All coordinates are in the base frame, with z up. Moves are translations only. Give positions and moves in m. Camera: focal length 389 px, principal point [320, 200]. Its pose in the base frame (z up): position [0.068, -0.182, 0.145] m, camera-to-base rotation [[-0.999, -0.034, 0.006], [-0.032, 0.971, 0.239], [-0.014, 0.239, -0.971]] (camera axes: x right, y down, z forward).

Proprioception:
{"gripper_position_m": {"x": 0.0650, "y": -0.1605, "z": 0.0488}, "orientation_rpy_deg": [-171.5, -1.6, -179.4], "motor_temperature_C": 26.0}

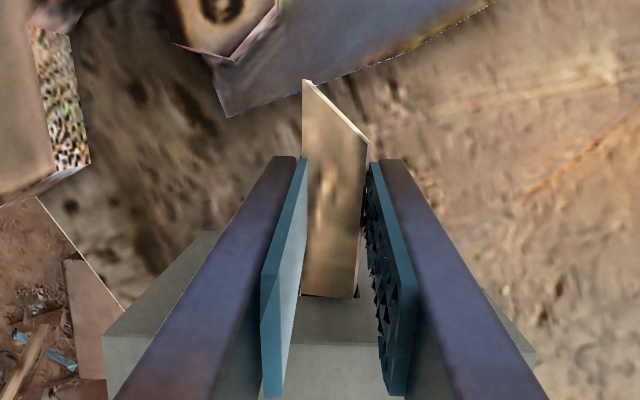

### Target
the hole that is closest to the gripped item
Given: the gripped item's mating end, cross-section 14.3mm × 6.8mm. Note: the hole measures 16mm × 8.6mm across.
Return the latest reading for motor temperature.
26.0 C
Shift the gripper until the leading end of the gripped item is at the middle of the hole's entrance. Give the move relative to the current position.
{"x": -0.0003, "y": 0.0013, "z": -0.0035}
